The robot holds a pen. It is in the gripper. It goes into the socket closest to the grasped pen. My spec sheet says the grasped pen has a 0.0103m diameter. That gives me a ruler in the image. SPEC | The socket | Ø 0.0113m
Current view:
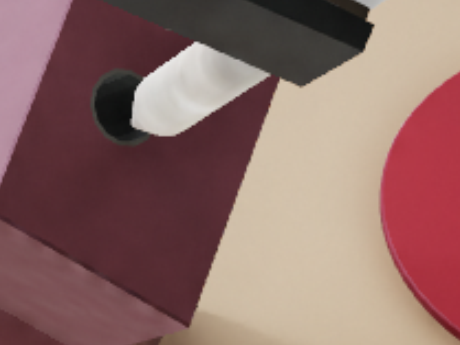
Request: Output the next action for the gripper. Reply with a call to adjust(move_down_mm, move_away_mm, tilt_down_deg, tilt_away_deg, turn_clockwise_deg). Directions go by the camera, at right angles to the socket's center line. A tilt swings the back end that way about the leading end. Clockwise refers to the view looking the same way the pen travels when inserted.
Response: adjust(-3.1, -0.2, 5, 15, 0)
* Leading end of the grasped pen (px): (135, 124)
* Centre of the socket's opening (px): (124, 107)
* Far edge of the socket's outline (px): (152, 97)
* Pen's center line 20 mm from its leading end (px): (170, 100)
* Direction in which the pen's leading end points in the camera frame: [-0.30, 0.19, 0.93]
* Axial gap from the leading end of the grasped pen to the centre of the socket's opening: 1 mm
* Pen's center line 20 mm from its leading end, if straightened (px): (201, 99)
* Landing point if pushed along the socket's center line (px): (132, 125)
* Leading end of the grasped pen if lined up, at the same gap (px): (127, 106)
